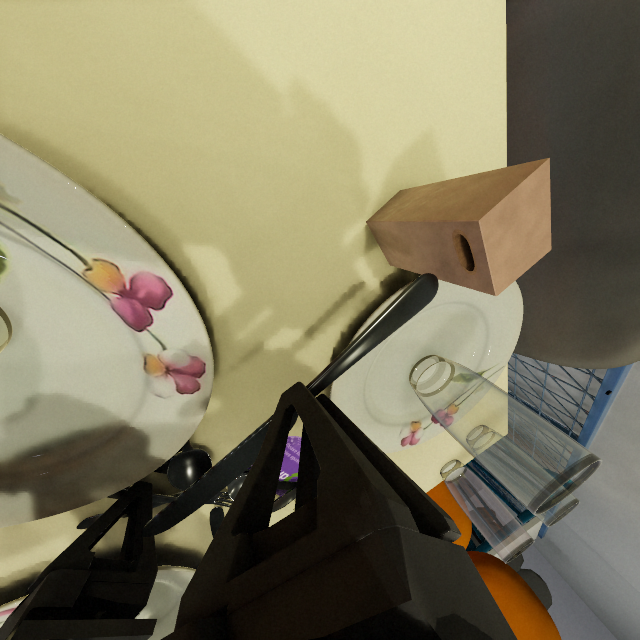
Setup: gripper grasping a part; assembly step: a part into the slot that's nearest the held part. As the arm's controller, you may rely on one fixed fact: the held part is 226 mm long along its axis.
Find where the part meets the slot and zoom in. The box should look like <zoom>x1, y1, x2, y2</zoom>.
<zoom>310, 190, 480, 360</zoom>
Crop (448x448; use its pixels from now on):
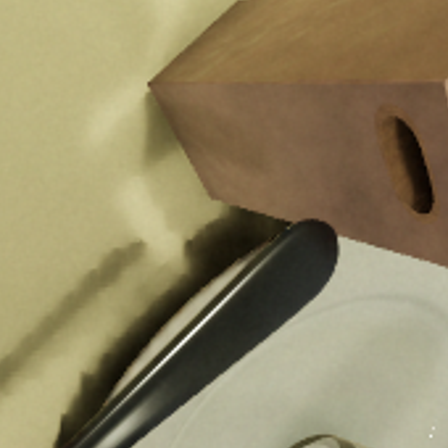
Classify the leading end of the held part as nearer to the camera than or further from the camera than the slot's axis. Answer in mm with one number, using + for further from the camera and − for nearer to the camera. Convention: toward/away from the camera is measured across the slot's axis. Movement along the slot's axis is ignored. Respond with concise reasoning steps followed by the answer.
Leading end at (335, 233), slot at (407, 167)
Gap along the axis ≈ 12.6 mm
Pushed straight in, it lands at (379, 194)
Its miss has a component of 39.2 px further from the camera
Scale that way ≈ 3.05 px/mm
Offset = 39.2 / 3.05 = 12.9 mm
=> +12.9
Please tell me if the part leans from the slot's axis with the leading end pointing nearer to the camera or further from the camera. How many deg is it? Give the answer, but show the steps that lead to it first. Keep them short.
If it were straight, the part would be seen about 64° from end-on
It's seen about 61° from end-on
Its tail end leans 64 - 61 = 3° nearer to the camera, so its leading end points further from the camera
=> 3 deg further
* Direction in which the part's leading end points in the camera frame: [0.74, -0.67, 0.00]
